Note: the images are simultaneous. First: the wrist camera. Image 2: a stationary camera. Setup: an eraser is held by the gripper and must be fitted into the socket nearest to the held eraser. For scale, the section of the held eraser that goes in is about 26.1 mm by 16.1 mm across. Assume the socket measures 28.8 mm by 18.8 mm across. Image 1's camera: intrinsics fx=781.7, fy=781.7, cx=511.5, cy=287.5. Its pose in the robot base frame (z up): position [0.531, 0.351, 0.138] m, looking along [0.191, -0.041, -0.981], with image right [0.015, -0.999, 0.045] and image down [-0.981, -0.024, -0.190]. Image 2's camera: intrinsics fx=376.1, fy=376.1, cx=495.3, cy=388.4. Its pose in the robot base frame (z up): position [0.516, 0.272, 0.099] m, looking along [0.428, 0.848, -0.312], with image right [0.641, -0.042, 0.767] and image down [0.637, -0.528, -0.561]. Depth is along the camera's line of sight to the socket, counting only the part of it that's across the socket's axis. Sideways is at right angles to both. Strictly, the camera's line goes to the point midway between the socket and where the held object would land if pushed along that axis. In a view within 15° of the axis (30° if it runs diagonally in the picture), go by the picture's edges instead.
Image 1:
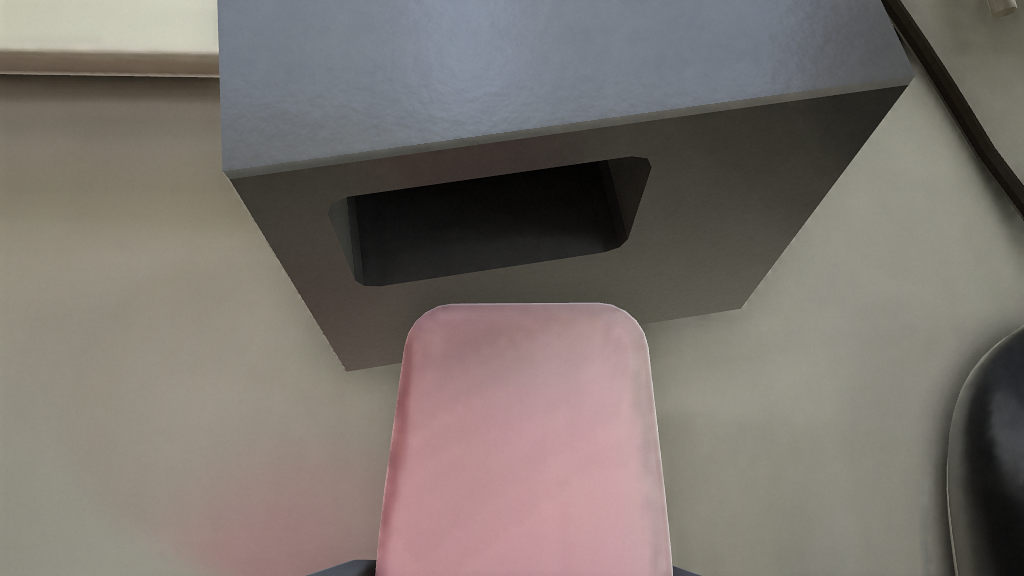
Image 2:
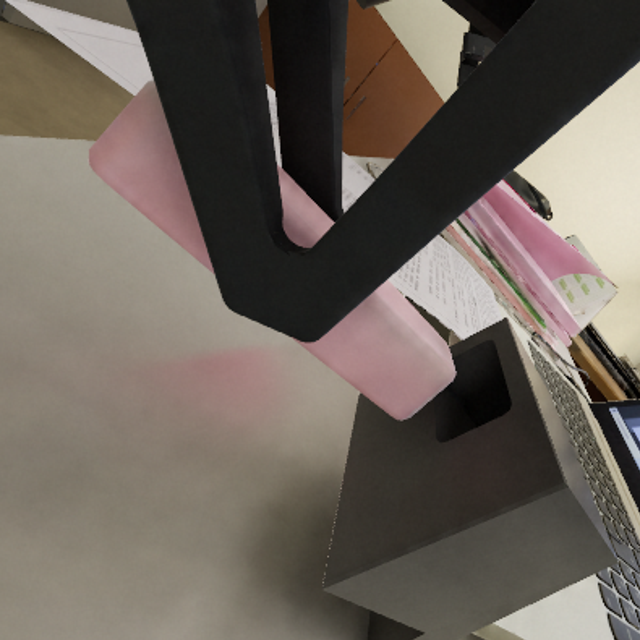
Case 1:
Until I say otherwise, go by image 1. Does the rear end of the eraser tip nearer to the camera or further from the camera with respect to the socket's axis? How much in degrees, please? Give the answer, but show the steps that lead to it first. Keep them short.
If it were straight, the eraser would be seen about 69° from end-on
It's seen about 79° from end-on
Its rear end leans 79 - 69 = 10° further from the camera, so its leading end points nearer to the camera
Answer: Further, 10°
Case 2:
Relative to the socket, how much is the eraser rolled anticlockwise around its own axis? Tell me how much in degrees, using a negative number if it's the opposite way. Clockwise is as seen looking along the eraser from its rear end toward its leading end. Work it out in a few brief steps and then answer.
Across its leading end, its midline runs from [434, 315] to [631, 311]
Matched to the socket, that would run from [431, 312] to [629, 314]
So it's rolled about 11° anticlockwise
Answer: 11
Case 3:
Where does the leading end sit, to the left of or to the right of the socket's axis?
Right
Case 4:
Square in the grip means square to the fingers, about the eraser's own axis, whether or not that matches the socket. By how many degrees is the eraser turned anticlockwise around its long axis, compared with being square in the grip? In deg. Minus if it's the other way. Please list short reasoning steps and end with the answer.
Across its leading end, its midline runs from [434, 315] to [631, 311]
Square in the fingers, that would run from [431, 312] to [630, 314]
So it's rolled about 9° anticlockwise
Answer: 9
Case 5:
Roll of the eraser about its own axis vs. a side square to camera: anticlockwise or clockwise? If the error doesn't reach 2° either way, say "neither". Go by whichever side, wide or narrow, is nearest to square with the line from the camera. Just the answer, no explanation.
Anticlockwise
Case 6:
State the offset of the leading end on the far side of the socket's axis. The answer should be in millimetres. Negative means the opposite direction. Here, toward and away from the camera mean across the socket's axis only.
6.3
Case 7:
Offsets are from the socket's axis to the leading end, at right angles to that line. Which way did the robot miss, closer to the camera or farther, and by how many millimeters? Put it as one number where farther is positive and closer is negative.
+6.3 mm
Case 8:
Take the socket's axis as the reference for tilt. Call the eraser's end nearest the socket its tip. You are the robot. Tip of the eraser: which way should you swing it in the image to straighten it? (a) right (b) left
b
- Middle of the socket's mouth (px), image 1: [492, 228]
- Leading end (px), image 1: [530, 313]
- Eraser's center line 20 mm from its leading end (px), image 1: [529, 522]
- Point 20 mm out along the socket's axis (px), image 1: [530, 431]
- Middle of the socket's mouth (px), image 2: [467, 386]
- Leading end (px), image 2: [430, 385]
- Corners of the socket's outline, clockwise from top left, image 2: [433, 367], [493, 336], [513, 410], [436, 446]
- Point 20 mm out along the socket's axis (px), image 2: [420, 324]
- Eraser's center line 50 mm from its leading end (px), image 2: [225, 190]
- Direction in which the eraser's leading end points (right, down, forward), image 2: [0.62, 0.65, 0.44]
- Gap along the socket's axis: 7.0 mm
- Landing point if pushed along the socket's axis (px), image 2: [446, 404]
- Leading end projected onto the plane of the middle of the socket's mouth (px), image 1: [518, 251]
